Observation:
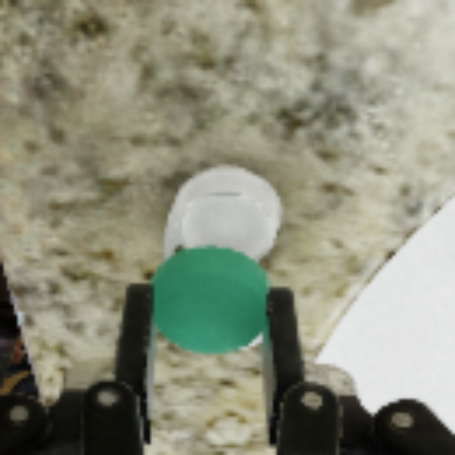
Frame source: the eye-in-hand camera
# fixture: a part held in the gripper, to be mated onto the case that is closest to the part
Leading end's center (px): (211, 292)
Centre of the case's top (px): (226, 231)
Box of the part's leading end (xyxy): [150, 244, 273, 334]
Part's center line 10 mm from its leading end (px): (209, 319)
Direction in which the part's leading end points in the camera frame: [0.08, -0.64, 0.76]
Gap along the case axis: 17 mm
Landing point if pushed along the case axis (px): (216, 250)

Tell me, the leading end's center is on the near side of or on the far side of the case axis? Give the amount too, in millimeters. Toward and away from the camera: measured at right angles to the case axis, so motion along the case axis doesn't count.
7 mm to the far side
